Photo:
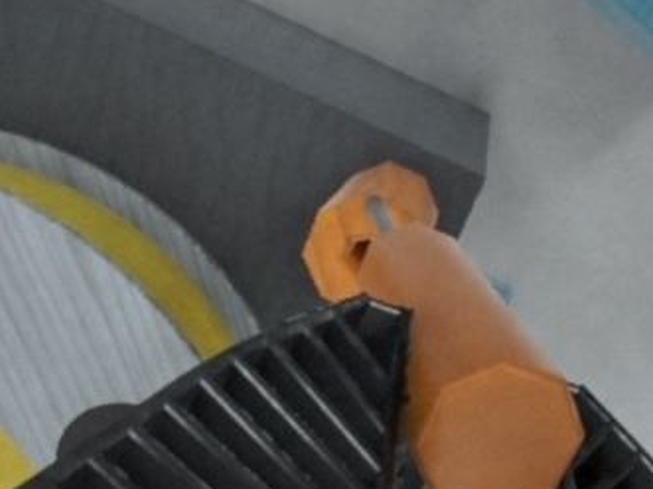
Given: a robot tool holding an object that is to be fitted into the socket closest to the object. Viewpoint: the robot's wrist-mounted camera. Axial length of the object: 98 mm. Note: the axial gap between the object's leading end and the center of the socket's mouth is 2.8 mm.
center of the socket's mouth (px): [362, 256]
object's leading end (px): [373, 203]
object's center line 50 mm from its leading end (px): [413, 279]
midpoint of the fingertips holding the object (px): [421, 429]
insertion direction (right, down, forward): [0.06, -0.39, 0.92]
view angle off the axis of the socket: 17°
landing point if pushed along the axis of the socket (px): [375, 200]
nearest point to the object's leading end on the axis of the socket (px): [360, 260]
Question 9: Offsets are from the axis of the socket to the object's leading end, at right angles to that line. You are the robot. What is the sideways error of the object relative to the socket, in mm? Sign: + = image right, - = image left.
+2.7 mm
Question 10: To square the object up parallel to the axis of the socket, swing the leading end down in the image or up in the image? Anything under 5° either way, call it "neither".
neither
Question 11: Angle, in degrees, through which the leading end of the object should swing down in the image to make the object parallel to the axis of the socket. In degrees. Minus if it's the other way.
+1
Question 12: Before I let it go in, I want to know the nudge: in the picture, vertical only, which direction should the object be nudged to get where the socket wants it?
Down
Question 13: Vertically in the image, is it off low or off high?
High
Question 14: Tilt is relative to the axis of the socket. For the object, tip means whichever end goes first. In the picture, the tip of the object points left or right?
left
